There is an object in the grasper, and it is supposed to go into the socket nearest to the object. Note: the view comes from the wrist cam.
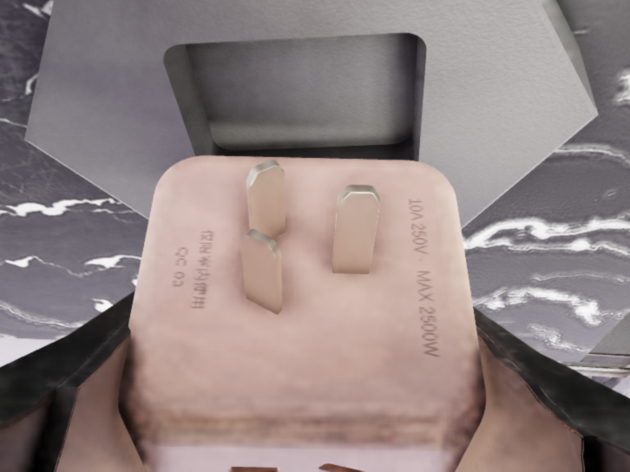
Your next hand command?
Swing the object's back end 4.6° away from the camera, pivoting on its leading end. Twist it 5.8° counterclockwise, as seen from its back end. Shift the object 1.0 mm left and 0.5 mm towards the camera. Then slide it straight in.
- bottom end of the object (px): (304, 236)
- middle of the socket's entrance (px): (303, 129)
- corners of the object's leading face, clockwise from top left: (181, 149), (431, 155), (398, 303), (207, 299)
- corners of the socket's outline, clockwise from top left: (157, 45), (427, 31), (416, 194), (211, 202)
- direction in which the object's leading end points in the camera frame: [0.01, -0.78, 0.62]
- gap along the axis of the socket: 31.5 mm
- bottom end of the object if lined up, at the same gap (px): (300, 235)
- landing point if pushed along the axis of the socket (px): (307, 130)
